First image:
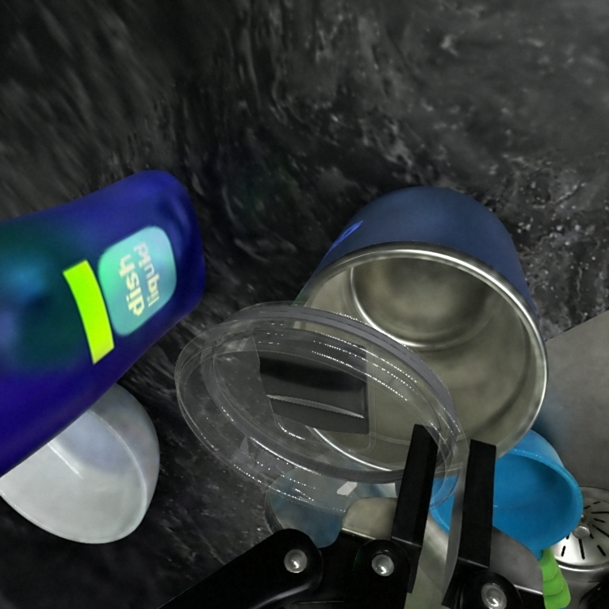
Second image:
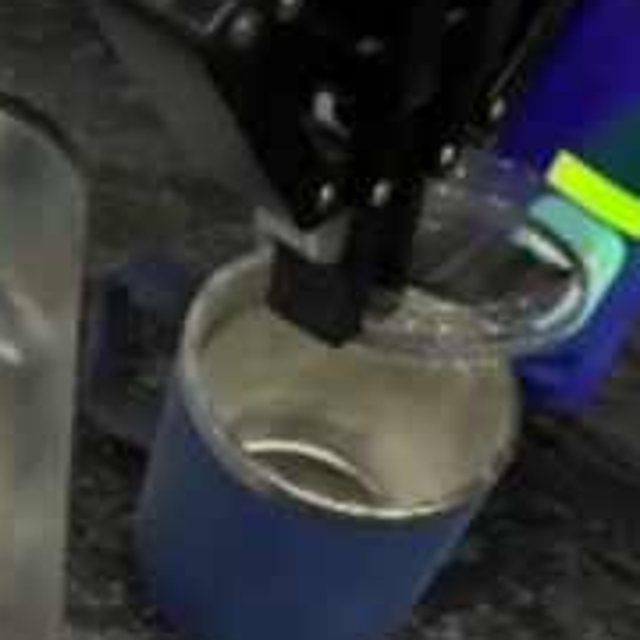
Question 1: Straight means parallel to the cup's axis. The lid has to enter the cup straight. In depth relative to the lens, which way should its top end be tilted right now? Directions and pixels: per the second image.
Toward the lens
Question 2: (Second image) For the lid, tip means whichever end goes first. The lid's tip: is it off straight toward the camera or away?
Toward, by 11°.
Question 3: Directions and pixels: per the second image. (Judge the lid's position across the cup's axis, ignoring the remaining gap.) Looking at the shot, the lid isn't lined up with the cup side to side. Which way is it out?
Right
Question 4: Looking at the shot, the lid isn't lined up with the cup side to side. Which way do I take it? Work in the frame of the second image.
Left
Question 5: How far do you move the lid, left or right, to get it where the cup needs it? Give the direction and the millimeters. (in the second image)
6.7 mm left
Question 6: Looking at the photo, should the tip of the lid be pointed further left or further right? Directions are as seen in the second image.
It should be pointed further left.
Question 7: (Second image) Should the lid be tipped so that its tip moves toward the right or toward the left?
Its tip should move toward the left.
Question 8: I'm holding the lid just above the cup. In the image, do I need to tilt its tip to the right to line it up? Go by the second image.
No
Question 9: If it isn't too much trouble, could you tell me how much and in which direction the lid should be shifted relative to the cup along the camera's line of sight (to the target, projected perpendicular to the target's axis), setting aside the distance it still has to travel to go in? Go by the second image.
22.1 mm toward the camera
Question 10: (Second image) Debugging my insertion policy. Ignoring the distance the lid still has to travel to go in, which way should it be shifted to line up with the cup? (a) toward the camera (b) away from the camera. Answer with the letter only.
a
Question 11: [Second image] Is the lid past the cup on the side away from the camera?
Yes
